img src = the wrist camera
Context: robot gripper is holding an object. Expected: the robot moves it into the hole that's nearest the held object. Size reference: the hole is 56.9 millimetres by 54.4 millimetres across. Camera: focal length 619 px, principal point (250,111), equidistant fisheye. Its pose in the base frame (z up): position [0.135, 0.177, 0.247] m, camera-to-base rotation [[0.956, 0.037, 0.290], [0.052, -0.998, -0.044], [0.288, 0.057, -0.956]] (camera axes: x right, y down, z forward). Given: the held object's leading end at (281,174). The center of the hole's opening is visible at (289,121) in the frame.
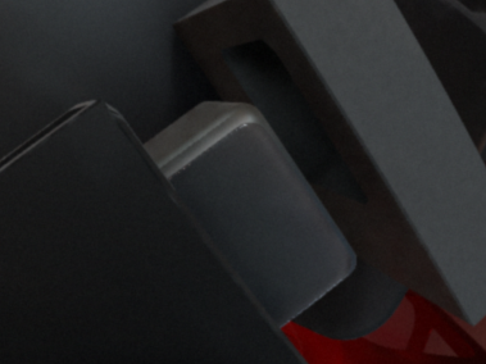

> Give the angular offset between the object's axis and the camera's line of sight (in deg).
79°
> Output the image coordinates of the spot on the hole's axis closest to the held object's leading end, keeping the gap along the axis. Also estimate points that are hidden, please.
(253,149)
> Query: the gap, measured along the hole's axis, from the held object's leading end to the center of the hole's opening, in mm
14 mm
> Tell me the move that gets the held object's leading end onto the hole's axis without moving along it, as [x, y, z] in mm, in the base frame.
[-4.2, 5.4, -14.5]
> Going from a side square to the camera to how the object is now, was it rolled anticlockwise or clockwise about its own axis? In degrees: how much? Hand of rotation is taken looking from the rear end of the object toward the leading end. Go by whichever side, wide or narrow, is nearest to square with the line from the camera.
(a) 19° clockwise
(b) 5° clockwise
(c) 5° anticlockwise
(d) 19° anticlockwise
a
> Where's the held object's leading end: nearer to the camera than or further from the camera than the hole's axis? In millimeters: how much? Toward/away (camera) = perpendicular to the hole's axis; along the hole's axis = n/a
nearer, 12 mm
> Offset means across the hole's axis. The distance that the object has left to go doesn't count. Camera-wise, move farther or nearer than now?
Farther
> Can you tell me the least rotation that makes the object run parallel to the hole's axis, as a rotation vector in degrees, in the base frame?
[0, 0, 0]
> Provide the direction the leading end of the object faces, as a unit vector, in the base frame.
[0.79, 0.62, -0.01]
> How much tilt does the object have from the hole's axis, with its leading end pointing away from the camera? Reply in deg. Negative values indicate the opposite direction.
0
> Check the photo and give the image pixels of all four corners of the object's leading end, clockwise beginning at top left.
(207,95), (256,100), (370,268), (299,226)
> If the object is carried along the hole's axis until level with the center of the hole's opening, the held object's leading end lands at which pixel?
(320,145)
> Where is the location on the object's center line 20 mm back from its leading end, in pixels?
(225,219)
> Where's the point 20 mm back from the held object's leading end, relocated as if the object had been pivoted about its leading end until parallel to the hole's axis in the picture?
(224,218)
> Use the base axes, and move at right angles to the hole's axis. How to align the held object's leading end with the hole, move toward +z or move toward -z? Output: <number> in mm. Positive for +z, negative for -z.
-14
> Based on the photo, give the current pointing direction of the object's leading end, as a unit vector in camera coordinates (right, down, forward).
[0.78, -0.59, 0.21]
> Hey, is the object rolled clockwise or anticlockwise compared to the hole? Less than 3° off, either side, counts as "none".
none
